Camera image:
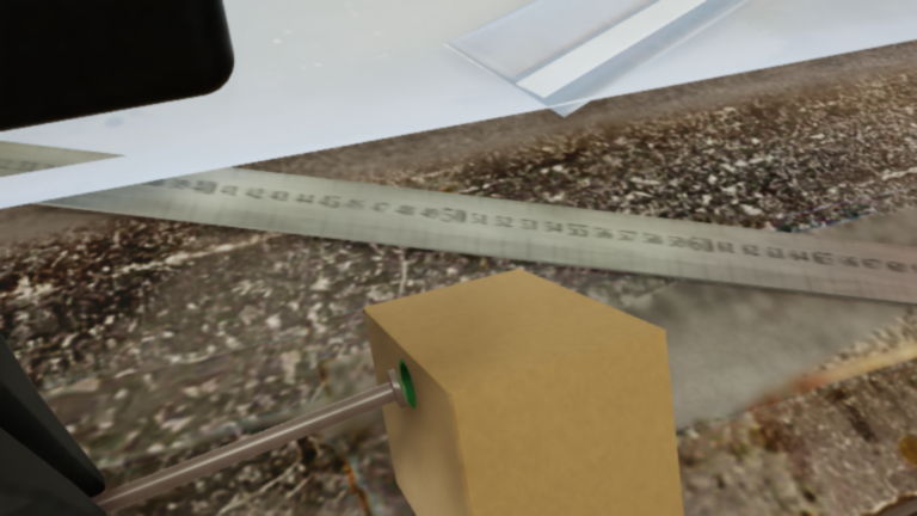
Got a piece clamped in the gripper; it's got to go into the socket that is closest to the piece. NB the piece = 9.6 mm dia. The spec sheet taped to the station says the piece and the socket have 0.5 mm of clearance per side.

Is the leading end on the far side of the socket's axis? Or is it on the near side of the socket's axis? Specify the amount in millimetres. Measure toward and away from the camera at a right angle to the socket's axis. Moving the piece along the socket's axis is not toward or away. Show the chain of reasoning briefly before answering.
Leading end at (405, 386), socket at (407, 384)
Gap along the axis ≈ 1.2 mm
Pushed straight in, it lands at (409, 385)
Its miss has a component of 2.0 px to the near side
Scale that way ≈ 0.87 px/mm
Offset = 2.0 / 0.87 = 2.3 mm
Answer: Near side, 2.3 mm
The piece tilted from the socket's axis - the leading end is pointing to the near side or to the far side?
Near side
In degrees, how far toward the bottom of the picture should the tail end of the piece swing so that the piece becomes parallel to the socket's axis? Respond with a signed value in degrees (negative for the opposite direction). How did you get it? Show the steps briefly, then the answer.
Leading end at (405, 386)
50 mm back along its center line: (197, 467)
If it were straight, that would be at (183, 450)
The difference has a component of 21.2 px toward the bottom of the picture
At about 4.61 px/mm, that's 21.2 / 4.61 = 4.6 mm
Its tail end leans asin(4.6 / 50) = 5° that way, so its leading end points toward the top of the picture
Answer: -5
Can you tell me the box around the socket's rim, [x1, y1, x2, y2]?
[400, 362, 414, 405]
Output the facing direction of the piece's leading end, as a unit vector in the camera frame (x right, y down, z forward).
[0.93, -0.35, 0.12]
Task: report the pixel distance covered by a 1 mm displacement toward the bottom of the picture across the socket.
4.3
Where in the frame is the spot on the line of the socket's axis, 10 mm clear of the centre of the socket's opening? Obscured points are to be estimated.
(366, 395)
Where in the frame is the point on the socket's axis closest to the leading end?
(402, 385)
